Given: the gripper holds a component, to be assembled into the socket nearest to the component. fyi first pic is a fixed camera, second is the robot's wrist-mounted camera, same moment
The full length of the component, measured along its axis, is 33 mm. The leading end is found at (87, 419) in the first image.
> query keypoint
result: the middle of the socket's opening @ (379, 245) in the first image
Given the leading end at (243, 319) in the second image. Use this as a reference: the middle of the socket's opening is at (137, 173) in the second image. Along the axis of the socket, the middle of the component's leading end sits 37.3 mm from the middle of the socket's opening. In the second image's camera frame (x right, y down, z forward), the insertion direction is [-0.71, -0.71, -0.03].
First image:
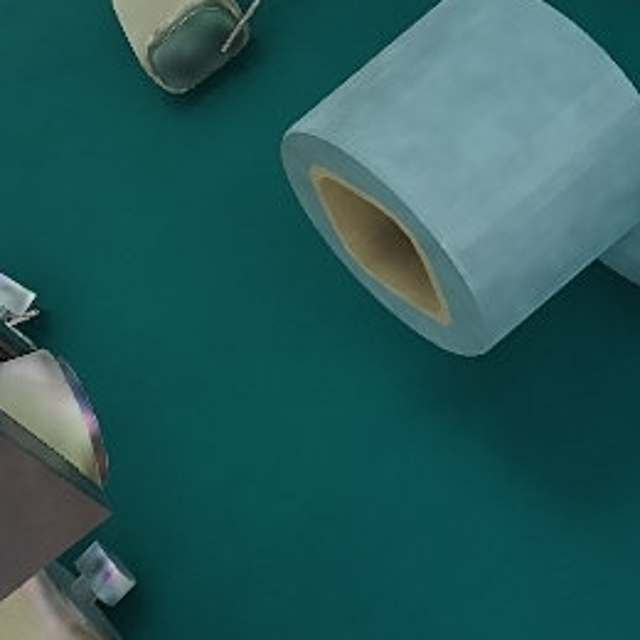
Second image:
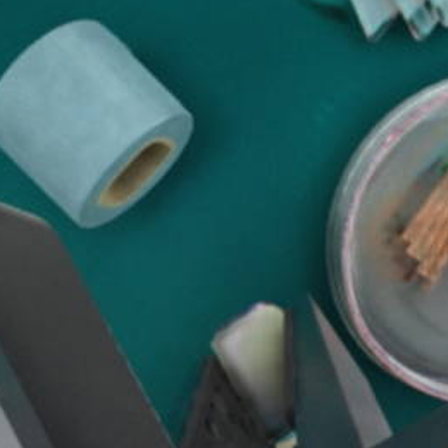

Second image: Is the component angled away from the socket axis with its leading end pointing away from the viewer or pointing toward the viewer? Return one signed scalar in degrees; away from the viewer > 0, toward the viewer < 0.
14
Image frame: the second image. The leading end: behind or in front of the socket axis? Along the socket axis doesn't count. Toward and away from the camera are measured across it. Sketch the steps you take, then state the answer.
The second image: leading end at (243, 319), socket at (137, 173)
The first image: leading end at (87, 419), socket at (379, 245)
Let g be the gap along the axis, d the offset away from the second image's camera, and s the offset to the right in the second image
s ≈ -5.9 mm
In the second image it looks 35.2 mm out along the axis: 0.96 g + 0.28 d + 0.01 s = 35.2
In the first image it looks -6.2 mm across the axis (down is positive): 0.52 d + 0.85 s = -6.2
Solving: g = 37.4 mm, d = -2.3 mm
Answer: In front
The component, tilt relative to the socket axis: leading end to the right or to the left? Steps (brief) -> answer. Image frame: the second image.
Leading end at (243, 319)
10 mm back along its center line: (267, 360)
If it were straight, that would be at (278, 353)
The difference has a component of 12.0 px to the left
At about 4.87 px/mm, that's 12.0 / 4.87 = 2.5 mm
Its back end leans asin(2.5 / 10) = 14° that way, so its leading end points to the right
Answer: Right
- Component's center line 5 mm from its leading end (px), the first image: (45, 434)
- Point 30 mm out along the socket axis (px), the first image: (174, 418)
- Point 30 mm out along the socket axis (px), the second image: (239, 274)
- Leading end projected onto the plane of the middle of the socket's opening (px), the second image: (115, 190)
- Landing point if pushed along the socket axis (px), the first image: (340, 206)
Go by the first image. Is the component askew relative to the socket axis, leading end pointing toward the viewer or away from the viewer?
Away
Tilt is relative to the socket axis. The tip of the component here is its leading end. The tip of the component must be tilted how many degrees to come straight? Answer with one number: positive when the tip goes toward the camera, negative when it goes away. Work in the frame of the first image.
+4°
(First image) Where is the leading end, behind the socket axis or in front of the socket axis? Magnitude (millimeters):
1.3 mm behind
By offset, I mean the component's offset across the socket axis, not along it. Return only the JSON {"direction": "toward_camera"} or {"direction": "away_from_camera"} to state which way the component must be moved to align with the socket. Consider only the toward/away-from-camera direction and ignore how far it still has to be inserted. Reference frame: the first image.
{"direction": "toward_camera"}
